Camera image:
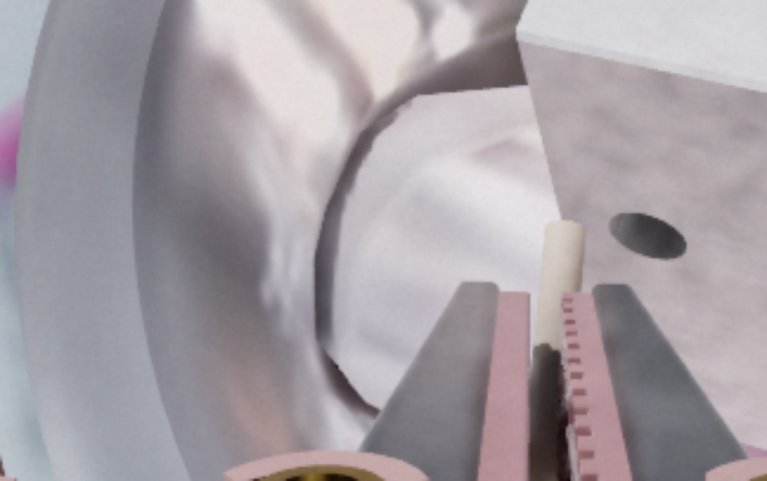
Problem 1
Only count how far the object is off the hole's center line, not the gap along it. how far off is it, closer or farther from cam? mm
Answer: closer, 8.5 mm
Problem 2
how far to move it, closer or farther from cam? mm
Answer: farther, 8.5 mm
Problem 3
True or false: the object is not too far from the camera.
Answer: True
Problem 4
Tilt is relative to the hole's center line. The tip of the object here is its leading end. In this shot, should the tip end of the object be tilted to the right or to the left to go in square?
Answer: It should be tilted to the right.
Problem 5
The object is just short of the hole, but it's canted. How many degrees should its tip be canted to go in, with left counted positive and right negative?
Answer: -14.2°
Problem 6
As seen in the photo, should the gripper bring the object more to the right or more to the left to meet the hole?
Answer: It should bring it more to the right.
